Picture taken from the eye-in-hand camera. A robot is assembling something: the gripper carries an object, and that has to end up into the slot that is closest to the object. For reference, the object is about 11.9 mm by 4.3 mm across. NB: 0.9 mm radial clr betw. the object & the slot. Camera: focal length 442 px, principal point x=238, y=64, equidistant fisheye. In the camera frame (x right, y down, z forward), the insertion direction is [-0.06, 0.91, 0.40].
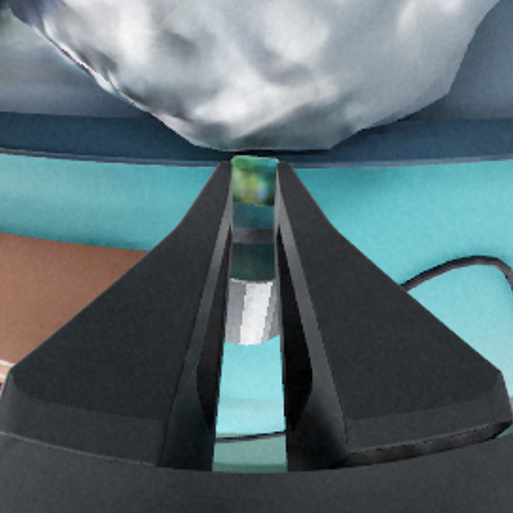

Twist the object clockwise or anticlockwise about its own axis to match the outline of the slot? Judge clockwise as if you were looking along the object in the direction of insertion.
Anticlockwise

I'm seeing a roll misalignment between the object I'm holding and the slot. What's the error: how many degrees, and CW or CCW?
6° CW

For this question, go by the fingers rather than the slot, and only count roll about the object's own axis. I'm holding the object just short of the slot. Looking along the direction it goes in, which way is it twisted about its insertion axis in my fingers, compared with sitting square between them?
Clockwise

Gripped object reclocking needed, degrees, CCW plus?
+6°
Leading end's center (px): x=253, y=202
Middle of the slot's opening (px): x=251, y=235
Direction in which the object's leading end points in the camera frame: [-0.04, 0.91, 0.41]
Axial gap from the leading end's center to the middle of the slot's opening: 13 mm
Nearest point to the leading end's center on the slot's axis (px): x=255, y=200
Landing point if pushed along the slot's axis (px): x=249, y=237
